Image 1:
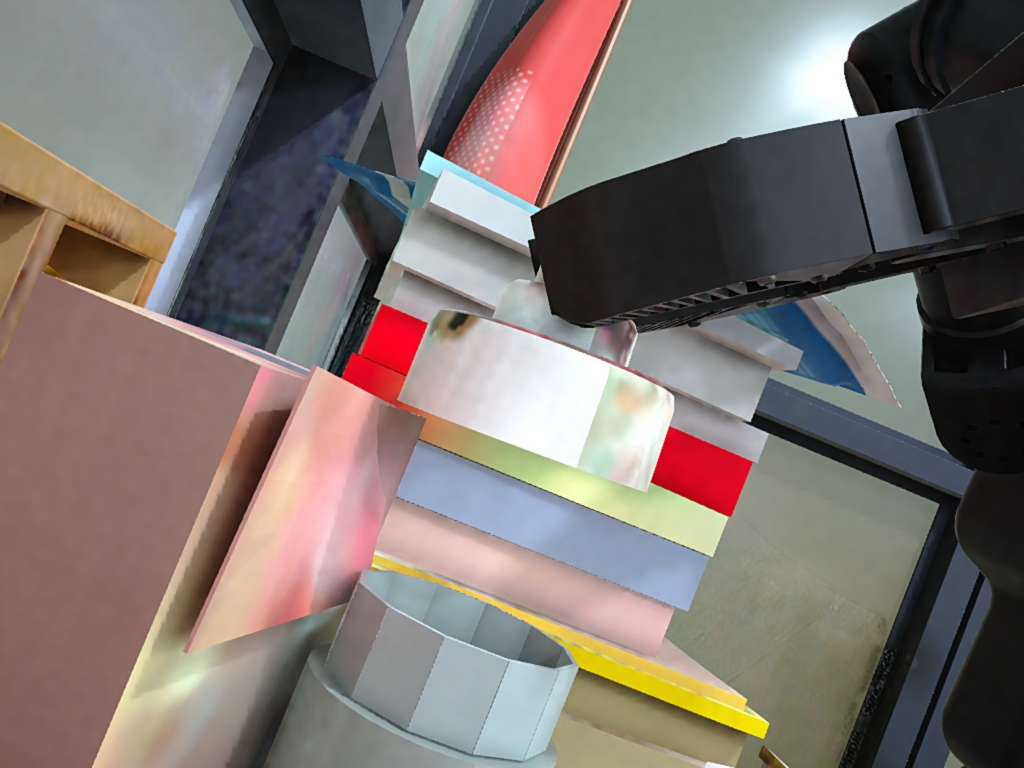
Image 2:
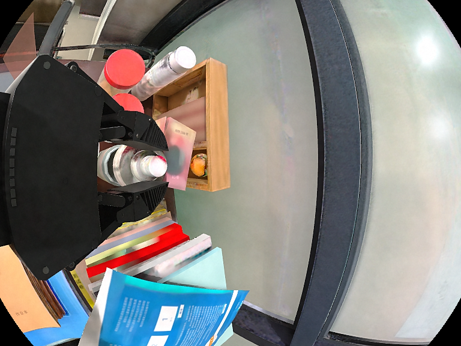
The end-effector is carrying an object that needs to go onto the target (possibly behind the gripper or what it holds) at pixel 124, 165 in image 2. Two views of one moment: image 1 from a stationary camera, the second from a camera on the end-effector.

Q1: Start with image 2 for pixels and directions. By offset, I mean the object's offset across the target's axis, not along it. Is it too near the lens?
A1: No
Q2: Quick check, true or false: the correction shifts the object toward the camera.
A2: True
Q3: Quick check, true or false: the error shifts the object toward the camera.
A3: False
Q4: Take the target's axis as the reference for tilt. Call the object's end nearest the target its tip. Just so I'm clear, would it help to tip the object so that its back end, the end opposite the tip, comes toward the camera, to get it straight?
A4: Yes
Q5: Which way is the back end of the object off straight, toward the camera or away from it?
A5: Away from the camera, by 2°.
